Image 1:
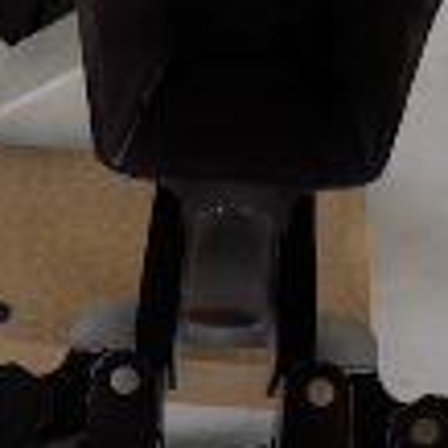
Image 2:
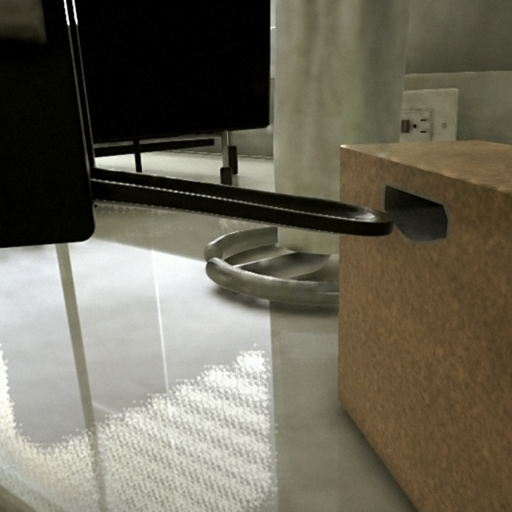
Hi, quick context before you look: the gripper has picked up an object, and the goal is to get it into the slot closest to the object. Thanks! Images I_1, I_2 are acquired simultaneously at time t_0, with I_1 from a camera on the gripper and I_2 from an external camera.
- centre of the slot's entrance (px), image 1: [221, 331]
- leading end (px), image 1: [218, 323]
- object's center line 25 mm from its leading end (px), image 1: [220, 294]
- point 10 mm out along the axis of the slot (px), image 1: [222, 317]
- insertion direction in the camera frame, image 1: [-0.05, 0.61, 0.79]
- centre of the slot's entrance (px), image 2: [412, 217]
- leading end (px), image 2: [388, 221]
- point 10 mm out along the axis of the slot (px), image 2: [364, 220]
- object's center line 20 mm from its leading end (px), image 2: [287, 213]
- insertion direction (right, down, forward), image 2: [0.96, -0.11, 0.25]
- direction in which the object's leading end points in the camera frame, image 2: [0.95, 0.01, 0.30]
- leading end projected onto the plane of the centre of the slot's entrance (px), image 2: [414, 219]
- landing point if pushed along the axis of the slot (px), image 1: [217, 331]

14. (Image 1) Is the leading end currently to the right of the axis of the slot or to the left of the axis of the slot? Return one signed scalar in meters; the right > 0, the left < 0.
-0.0010

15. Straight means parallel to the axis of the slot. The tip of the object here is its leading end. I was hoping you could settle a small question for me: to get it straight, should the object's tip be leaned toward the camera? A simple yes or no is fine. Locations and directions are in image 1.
Yes
